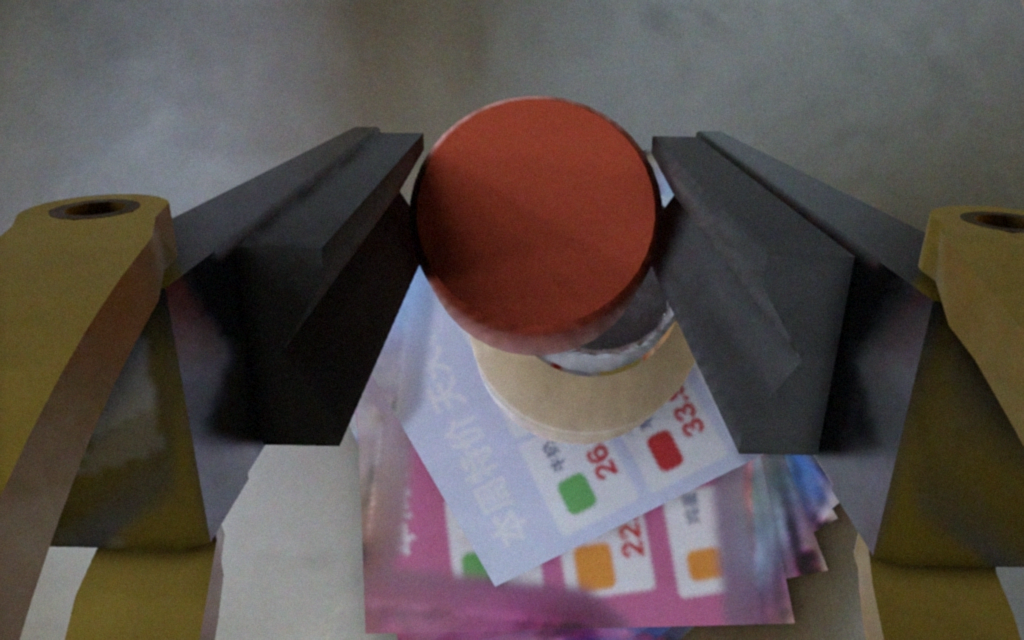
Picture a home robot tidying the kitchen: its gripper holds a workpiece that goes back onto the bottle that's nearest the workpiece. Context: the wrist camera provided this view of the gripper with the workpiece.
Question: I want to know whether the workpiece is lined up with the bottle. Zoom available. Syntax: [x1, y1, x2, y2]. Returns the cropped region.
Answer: [320, 60, 790, 530]
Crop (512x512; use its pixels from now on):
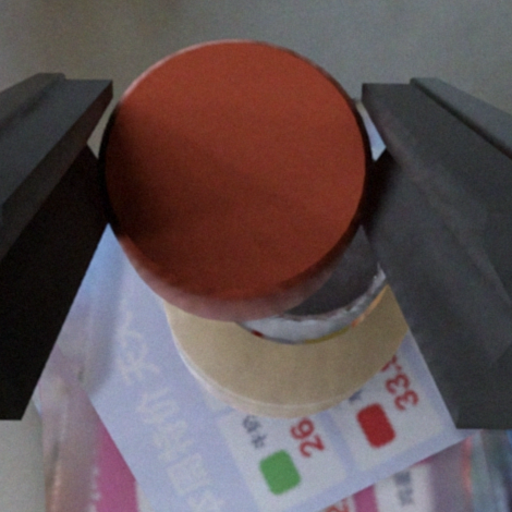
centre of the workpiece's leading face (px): [234, 203]
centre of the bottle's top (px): [302, 226]
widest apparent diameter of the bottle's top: 205 px
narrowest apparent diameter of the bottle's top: 195 px
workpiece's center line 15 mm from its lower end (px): [234, 174]
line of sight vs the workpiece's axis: 16.9 degrees
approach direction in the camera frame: [0.04, 0.19, 0.98]
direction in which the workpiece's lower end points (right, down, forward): [0.03, 0.20, 0.98]
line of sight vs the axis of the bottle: 15.6 degrees

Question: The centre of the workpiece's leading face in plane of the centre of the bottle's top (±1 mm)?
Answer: no
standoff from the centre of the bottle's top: 8.8 mm
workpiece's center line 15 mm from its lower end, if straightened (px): [234, 174]
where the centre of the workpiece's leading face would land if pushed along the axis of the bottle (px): [235, 217]
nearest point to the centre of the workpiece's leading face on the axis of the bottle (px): [306, 212]

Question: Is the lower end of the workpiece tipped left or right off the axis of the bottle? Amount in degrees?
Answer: 0.3 degrees left

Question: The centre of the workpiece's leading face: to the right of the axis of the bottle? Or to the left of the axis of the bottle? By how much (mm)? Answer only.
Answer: 11.9 mm left

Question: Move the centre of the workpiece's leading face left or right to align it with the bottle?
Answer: right

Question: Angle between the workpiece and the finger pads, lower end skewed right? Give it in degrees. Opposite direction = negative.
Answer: 1.0
